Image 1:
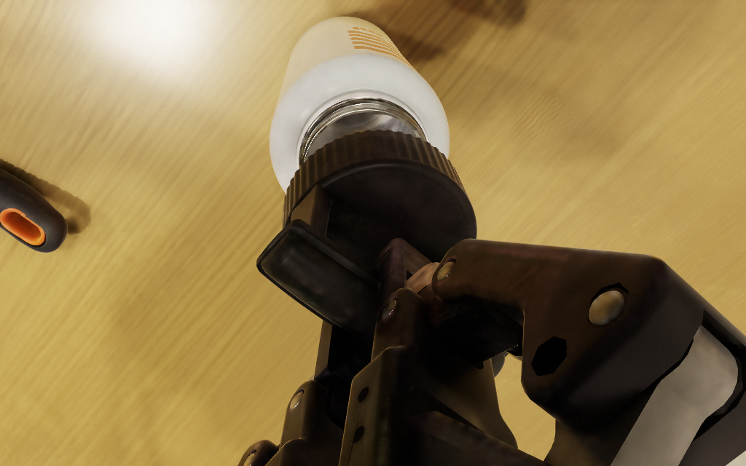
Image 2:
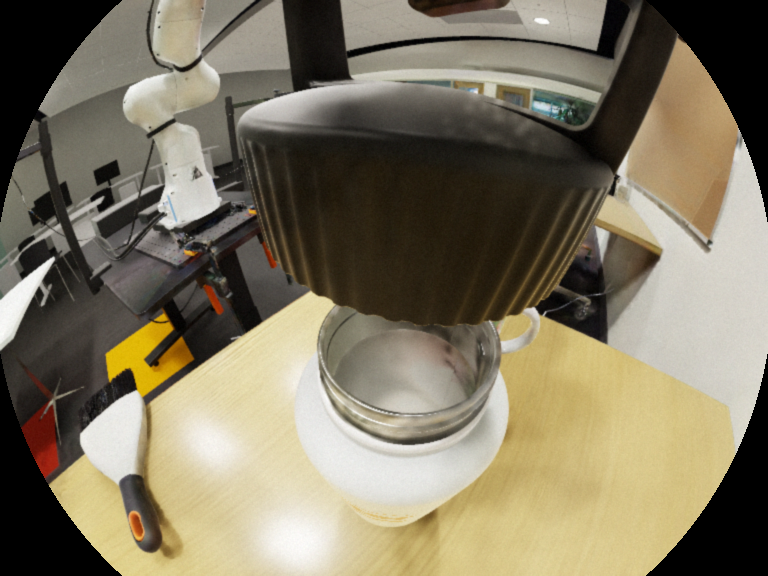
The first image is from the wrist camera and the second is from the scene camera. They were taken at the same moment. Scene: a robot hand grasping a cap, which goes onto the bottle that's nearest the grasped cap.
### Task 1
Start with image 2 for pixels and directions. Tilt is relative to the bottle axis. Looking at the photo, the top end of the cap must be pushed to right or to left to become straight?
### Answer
left
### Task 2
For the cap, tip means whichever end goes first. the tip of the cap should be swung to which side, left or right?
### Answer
right
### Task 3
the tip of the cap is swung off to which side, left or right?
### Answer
left
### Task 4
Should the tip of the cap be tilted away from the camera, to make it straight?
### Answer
No
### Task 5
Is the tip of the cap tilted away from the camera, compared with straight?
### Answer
Yes
